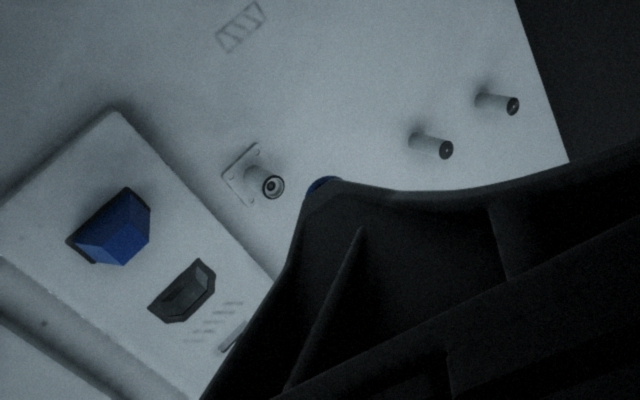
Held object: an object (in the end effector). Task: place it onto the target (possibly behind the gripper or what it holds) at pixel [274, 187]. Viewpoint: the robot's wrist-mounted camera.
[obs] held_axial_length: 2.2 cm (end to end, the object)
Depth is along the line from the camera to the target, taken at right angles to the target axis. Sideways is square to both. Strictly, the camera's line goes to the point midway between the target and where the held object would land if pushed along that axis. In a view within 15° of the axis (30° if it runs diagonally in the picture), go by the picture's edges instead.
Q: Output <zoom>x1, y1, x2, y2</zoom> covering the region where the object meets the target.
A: <zoom>240, 110, 380, 250</zoom>
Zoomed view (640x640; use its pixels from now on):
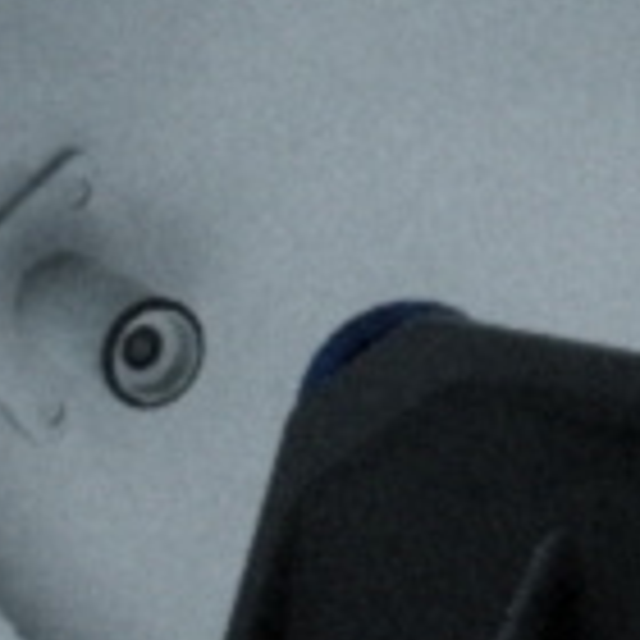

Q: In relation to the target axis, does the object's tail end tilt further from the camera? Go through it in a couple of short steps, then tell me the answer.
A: If it were straight, the object would be seen about 38° from end-on
It's seen about 29° from end-on
Its tail end leans 38 - 29 = 9° nearer to the camera, so its leading end points further from the camera
Final answer: No

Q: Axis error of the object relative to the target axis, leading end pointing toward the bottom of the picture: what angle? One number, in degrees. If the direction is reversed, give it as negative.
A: -11

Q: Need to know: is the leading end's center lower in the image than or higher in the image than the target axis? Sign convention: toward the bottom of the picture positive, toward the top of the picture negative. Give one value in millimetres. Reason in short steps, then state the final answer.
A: Leading end at [399, 401], target at [156, 355]
Gap along the axis ≈ 28.5 mm
Pushed straight on, it lands at [186, 293]
Its miss has a component of 69.5 px toward the top of the picture
Scale that way ≈ 13.73 px/mm
Offset = 69.5 / 13.73 = 5.1 mm
Final answer: -5.1

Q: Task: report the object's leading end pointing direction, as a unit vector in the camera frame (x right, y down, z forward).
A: [-0.30, -0.38, 0.87]
